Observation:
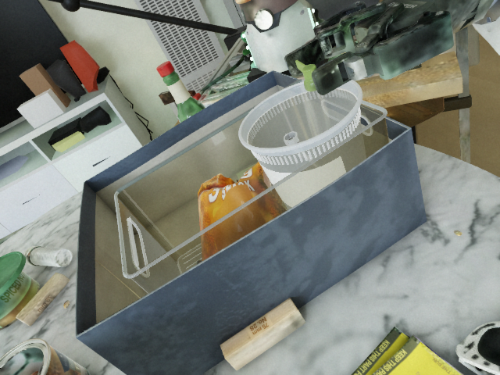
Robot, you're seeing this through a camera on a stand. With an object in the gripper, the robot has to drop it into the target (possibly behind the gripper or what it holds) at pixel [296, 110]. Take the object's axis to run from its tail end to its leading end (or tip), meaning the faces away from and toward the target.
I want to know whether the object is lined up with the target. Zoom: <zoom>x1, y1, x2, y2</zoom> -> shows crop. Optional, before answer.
<zoom>140, 0, 430, 290</zoom>
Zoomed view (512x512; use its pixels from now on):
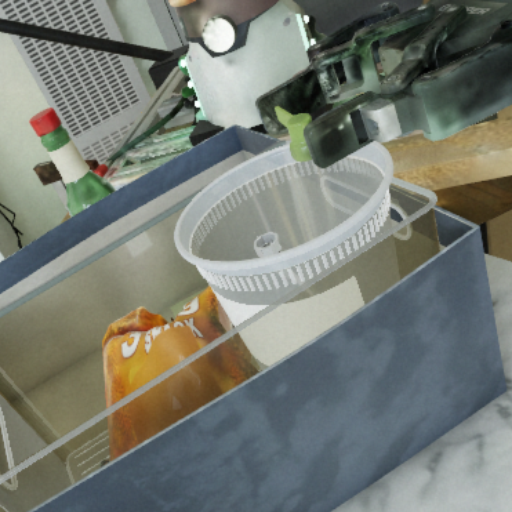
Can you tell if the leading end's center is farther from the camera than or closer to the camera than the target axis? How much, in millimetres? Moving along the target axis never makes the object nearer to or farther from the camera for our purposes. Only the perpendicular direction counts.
farther, 29.4 mm
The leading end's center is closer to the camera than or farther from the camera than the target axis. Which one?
farther
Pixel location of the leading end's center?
(308, 155)
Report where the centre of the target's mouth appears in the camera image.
(276, 194)
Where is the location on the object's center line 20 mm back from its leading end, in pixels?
(298, 121)
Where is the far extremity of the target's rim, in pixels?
(265, 153)
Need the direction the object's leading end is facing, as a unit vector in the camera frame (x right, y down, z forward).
[0.37, 0.72, 0.59]
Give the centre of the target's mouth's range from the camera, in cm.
32.9 cm
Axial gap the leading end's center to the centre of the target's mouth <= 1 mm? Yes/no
yes
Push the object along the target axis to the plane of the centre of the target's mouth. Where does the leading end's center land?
(308, 155)
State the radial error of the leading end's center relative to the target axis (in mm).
36.9 mm
